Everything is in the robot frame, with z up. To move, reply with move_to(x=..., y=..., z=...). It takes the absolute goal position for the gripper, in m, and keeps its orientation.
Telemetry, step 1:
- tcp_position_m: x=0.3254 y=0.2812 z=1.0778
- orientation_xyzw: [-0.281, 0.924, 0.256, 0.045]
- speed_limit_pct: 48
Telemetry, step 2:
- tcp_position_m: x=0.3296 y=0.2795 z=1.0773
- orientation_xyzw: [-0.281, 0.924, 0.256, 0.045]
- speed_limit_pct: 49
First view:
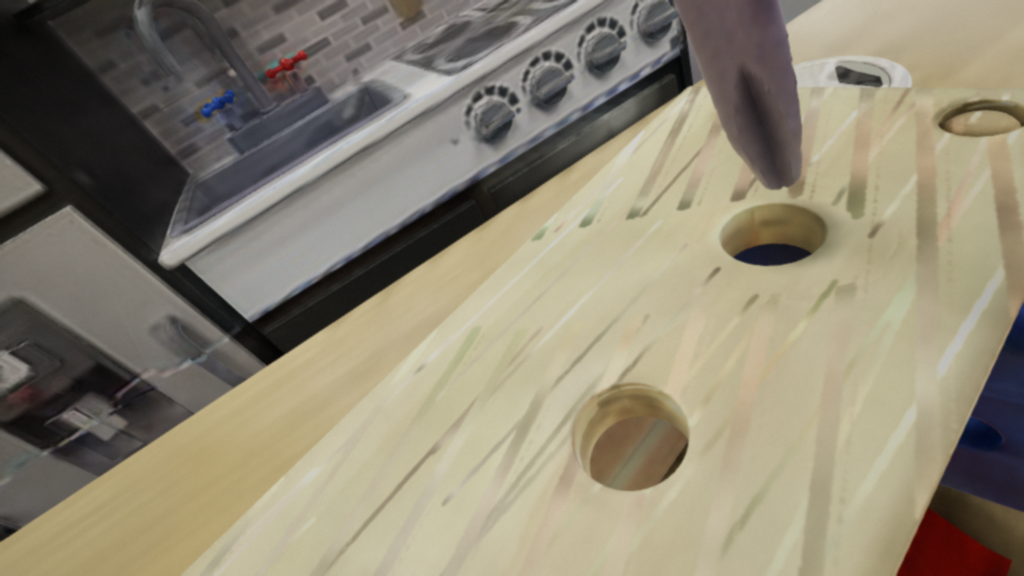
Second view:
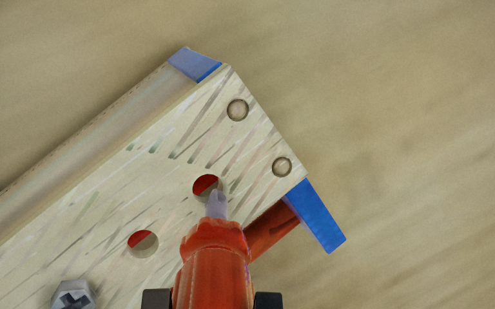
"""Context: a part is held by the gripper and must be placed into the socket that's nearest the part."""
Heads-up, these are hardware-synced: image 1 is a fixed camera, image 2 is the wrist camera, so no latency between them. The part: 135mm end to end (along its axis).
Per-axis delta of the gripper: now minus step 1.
x=0.0042 y=-0.0017 z=-0.0005
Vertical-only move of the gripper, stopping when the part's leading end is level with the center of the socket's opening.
move_to(x=0.3296, y=0.2795, z=1.0686)
